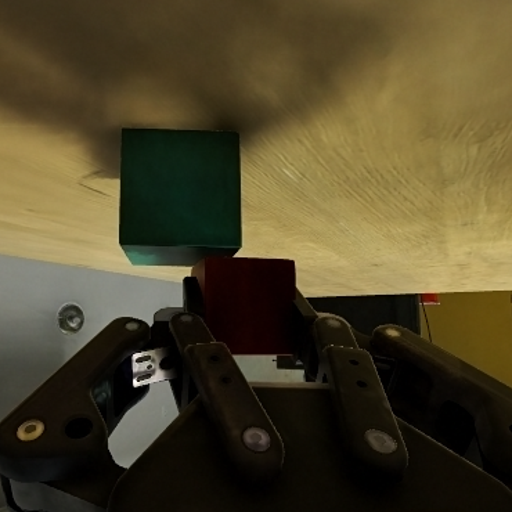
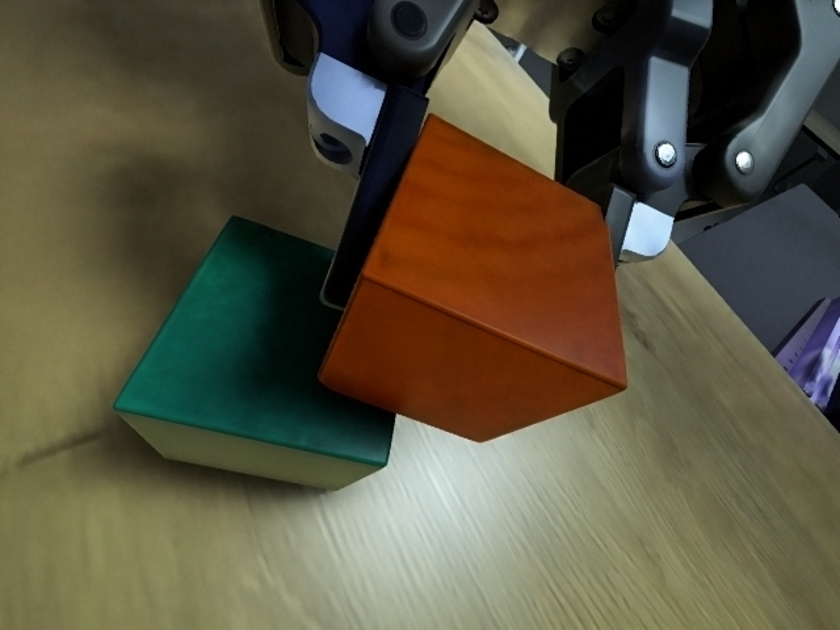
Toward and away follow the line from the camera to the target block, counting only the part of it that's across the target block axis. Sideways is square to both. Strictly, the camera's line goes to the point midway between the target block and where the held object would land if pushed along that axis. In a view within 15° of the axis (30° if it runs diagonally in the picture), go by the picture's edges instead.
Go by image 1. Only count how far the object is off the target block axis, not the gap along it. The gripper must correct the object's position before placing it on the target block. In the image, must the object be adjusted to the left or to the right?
To the left
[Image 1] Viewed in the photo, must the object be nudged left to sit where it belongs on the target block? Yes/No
Yes
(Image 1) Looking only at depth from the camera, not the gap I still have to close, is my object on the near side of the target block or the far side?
It's on the near side.
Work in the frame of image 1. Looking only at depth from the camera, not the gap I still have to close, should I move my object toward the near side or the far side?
Toward the far side.
